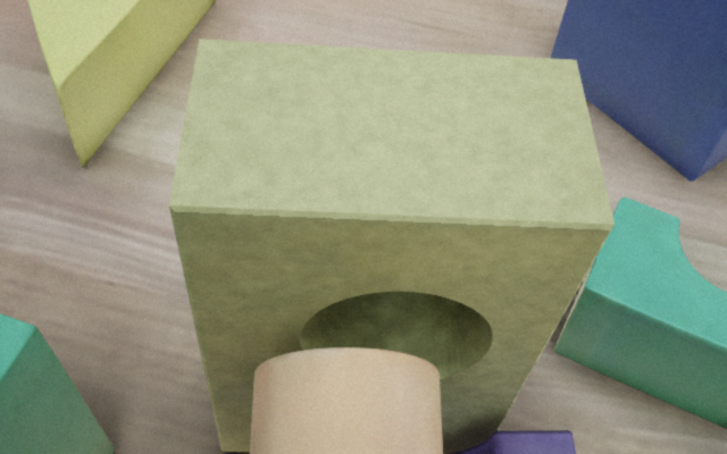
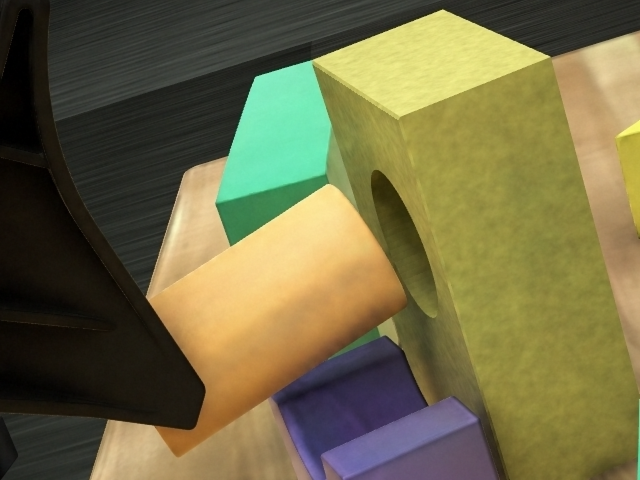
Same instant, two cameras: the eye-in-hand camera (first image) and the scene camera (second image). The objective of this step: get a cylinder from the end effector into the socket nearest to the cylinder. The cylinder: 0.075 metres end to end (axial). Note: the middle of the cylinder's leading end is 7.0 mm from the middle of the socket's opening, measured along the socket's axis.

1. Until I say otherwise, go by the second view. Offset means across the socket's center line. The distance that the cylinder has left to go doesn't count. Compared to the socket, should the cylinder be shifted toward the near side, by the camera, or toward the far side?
Toward the near side, 9.7 mm.
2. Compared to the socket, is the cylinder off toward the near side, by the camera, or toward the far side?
Toward the far side, 9.7 mm.
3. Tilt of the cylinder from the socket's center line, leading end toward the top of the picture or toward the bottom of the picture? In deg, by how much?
Up, 10 degrees
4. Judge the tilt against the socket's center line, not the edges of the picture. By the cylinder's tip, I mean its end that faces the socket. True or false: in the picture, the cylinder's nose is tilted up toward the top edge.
True
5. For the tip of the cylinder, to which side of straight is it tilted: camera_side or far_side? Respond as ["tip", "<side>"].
["tip", "camera_side"]
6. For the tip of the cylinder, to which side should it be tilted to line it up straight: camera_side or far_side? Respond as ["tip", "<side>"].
["tip", "far_side"]
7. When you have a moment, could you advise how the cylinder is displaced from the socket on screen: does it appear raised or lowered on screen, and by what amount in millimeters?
Raised, 3.5 mm
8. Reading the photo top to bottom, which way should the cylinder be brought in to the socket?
Toward the bottom
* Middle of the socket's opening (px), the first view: (394, 343)
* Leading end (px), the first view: (346, 372)
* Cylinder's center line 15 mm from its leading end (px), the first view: (345, 446)
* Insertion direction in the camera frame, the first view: [0.00, -0.81, 0.58]
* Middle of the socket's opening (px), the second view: (403, 244)
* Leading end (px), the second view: (368, 244)
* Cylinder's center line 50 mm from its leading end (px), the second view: (214, 342)
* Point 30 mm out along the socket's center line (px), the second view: (301, 285)
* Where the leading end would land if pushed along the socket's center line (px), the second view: (391, 235)
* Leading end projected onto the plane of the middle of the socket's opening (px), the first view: (346, 342)
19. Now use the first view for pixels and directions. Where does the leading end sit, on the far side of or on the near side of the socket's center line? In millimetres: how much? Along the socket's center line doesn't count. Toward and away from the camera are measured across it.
Near side, 0.3 mm
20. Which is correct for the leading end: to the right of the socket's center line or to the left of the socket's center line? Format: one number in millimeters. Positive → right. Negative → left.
-10.3
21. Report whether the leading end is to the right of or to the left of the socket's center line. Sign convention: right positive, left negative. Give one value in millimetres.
-10.3
